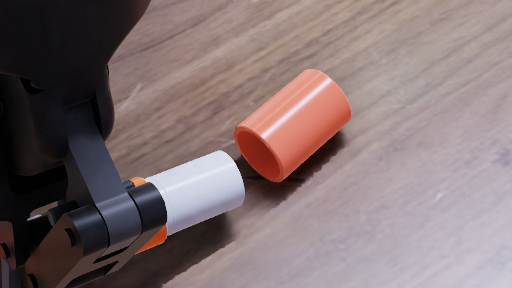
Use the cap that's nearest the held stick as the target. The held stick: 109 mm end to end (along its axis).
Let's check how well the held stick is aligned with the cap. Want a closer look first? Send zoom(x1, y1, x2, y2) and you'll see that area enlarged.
zoom(130, 90, 300, 260)
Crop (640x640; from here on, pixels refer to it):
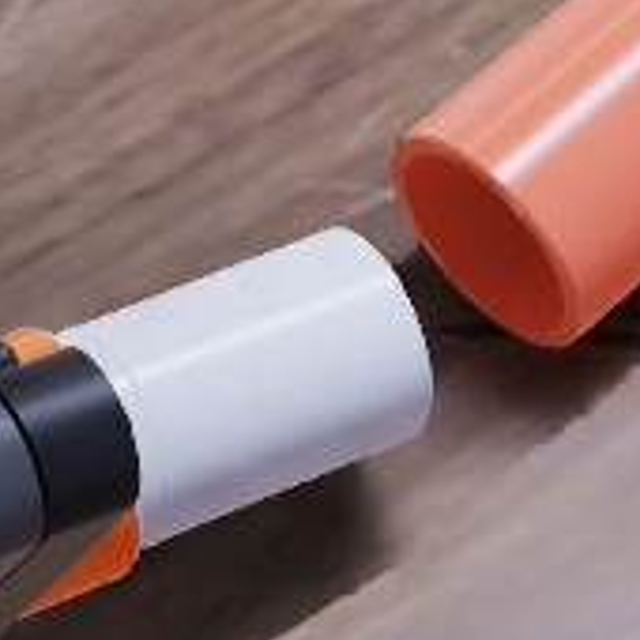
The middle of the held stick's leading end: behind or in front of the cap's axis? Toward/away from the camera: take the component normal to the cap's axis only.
In front
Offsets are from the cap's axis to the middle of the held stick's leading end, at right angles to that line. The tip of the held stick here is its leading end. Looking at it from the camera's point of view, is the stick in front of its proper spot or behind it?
front
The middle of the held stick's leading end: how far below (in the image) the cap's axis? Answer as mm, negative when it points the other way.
-0.4
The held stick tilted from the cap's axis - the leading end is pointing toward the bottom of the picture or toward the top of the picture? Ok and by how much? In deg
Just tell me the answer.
Down, 17°
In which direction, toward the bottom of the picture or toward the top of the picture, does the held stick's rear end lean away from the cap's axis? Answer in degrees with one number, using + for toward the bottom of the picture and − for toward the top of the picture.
-17
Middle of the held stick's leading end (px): (372, 332)
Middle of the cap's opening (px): (483, 243)
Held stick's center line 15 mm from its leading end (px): (233, 388)
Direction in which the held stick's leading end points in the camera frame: [0.84, -0.33, 0.44]
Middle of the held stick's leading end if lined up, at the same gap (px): (367, 343)
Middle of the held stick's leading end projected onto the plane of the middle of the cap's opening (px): (489, 232)
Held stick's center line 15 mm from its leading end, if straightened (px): (255, 432)
